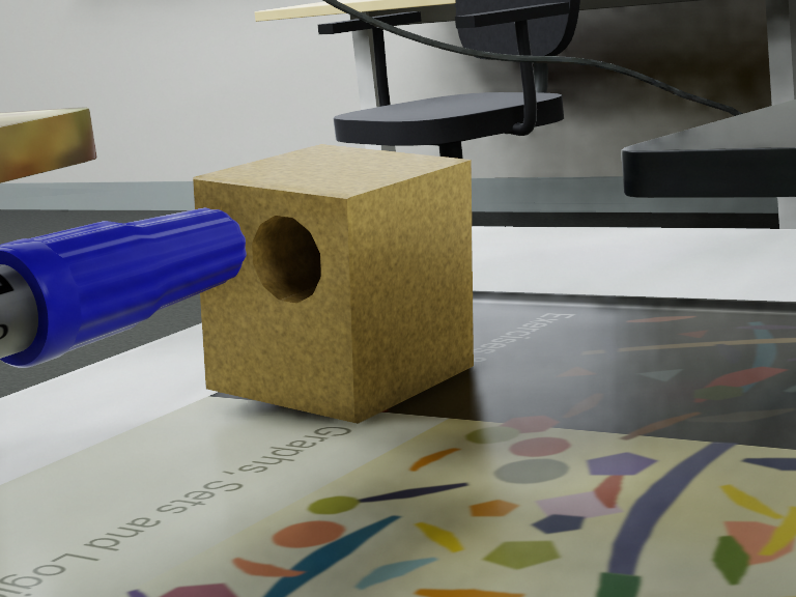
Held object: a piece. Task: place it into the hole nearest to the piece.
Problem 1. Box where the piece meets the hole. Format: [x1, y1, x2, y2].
[0, 0, 370, 370]
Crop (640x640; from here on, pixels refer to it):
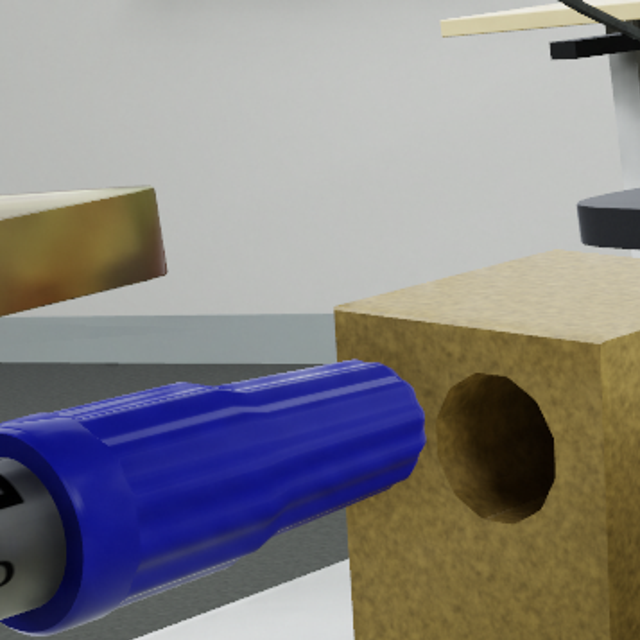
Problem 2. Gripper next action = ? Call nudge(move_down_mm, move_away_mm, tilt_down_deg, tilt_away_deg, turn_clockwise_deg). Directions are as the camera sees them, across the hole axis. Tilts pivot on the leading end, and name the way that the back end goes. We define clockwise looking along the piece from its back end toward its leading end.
nudge(6.5, 0.3, 0, 0, 0)
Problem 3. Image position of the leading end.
(382, 421)
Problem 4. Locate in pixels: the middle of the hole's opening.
(494, 448)
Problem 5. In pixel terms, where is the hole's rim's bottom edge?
(519, 523)
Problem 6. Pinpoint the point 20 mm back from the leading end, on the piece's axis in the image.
(247, 462)
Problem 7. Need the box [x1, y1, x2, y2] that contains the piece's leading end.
[335, 358, 431, 483]
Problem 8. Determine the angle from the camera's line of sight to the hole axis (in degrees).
41.9
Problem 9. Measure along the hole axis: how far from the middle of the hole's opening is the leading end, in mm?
15.5 mm
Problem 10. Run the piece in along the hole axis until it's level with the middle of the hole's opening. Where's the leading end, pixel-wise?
(478, 391)
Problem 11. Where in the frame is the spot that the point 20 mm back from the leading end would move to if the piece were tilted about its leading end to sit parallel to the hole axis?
(247, 463)
